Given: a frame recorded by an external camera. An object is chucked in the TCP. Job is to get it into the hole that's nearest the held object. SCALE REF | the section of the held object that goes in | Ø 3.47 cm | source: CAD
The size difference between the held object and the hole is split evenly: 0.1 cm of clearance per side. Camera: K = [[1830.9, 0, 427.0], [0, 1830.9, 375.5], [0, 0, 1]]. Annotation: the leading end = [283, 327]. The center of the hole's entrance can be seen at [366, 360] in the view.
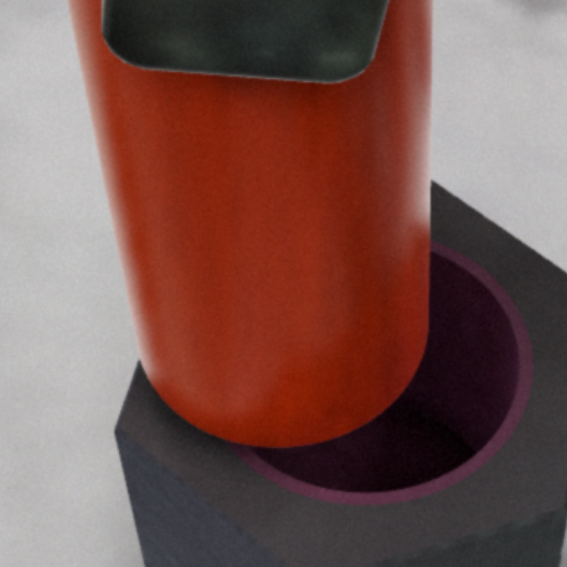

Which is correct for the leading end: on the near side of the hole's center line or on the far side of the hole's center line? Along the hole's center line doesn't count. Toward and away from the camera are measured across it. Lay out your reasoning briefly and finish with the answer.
Leading end at [283, 327], hole at [366, 360]
Gap along the axis ≈ 2.7 mm
Pushed straight in, it lands at [284, 340]
Its miss has a component of 23.4 px to the far side
Scale that way ≈ 6.83 px/mm
Offset = 23.4 / 6.83 = 3.4 mm
So: far side
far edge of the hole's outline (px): [359, 239]
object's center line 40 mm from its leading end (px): [262, 99]
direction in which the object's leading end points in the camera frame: [-0.01, 0.56, 0.83]
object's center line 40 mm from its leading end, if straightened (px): [265, 98]
